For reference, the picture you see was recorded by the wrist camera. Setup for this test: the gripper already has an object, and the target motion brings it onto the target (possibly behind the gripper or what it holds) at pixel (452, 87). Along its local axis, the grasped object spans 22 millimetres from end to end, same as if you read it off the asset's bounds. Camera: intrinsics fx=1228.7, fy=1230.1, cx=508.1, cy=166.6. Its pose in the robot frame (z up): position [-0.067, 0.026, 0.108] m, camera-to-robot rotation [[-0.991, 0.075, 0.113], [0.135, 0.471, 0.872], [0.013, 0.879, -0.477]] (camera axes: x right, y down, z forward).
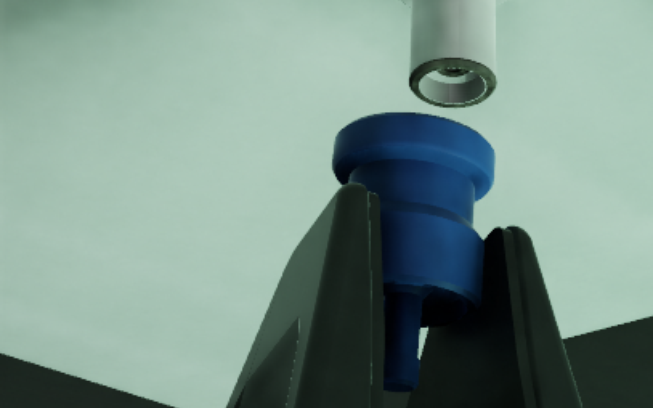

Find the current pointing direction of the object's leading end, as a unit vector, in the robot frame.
[-0.06, -0.06, -1.00]
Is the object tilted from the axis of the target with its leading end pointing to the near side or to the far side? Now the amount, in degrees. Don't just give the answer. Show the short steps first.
Leading end at [415, 145]
20 mm back along its center line: [397, 362]
If it were straight, that would be at [409, 357]
The difference has a component of 5.8 px to the far side
At about 4.1 px/mm, that's 5.8 / 4.1 = 1.4 mm
Its tail end leans asin(1.4 / 20) = 4° that way, so its leading end points to the near side
Final answer: 4° to the near side
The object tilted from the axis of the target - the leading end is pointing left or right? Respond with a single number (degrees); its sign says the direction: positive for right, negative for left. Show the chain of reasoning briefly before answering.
Leading end at [415, 145]
20 mm back along its center line: [397, 362]
If it were straight, that would be at [409, 357]
The difference has a component of 12.6 px left
At about 12.1 px/mm, that's 12.6 / 12.1 = 1.0 mm
Its tail end leans asin(1.0 / 20) = 3° that way, so its leading end points right
Final answer: 3
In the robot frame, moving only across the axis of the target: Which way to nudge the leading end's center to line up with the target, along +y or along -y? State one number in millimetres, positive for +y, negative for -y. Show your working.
Move right ≈ 3.3 mm, along [-0.98, 0.20, 0.00]
Move to the far side ≈ 2.7 mm, along [0.20, 0.98, 0.00]
y: 3.3 × 0.2 + 2.7 × 0.98 = 3.3 mm
Final answer: 3.3
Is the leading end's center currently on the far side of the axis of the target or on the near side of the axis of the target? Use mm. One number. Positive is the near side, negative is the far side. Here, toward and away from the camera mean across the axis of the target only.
2.7
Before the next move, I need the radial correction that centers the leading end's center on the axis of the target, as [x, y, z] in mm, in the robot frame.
[-2.7, 3.3, 0.0]
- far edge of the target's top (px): [451, 110]
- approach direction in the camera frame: [-0.01, -0.88, 0.48]
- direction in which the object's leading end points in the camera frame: [0.04, -0.91, 0.42]
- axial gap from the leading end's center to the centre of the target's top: 8.1 mm
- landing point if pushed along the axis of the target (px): [417, 70]
